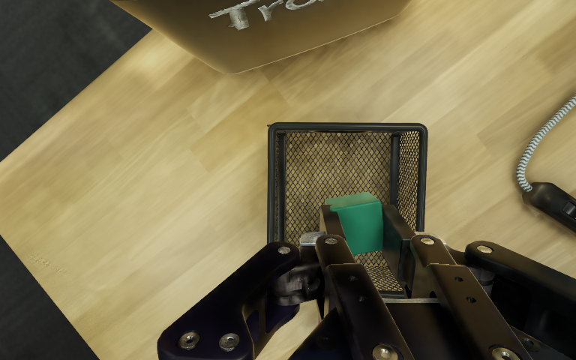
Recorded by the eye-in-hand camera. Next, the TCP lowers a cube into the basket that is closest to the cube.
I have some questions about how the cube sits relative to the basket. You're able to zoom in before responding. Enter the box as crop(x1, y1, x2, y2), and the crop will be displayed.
crop(150, 0, 490, 340)
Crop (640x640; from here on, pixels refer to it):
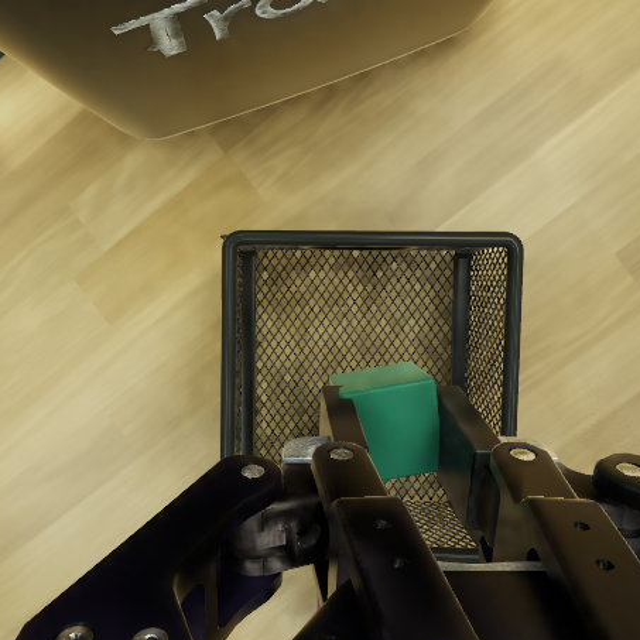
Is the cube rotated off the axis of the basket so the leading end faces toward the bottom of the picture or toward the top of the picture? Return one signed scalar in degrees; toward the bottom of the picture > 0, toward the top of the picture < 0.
-4.9
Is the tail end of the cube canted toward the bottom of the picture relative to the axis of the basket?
yes
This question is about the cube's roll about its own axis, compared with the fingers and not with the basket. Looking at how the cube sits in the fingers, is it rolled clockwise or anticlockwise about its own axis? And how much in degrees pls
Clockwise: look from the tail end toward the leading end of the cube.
anticlockwise, 9.3 degrees
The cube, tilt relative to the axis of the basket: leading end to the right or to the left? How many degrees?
left, 3.3 degrees
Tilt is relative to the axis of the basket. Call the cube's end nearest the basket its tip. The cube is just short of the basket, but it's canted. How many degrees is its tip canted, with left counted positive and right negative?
+3.3°
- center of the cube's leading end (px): (375, 408)
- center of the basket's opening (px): (366, 398)
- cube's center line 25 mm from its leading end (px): (392, 433)
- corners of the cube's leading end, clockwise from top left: (328, 373), (411, 360), (422, 442), (340, 454)
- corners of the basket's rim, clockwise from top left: (233, 243), (510, 244), (499, 552), (232, 543)
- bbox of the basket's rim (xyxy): [232, 243, 510, 552]
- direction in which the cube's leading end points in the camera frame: [0.01, -0.16, 0.99]
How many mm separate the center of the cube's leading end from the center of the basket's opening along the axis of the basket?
Can't tell exactly when looking along the axis: roughly 11 to 33 mm. A side view would settle it.
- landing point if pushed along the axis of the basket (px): (367, 396)
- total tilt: 5.9 degrees
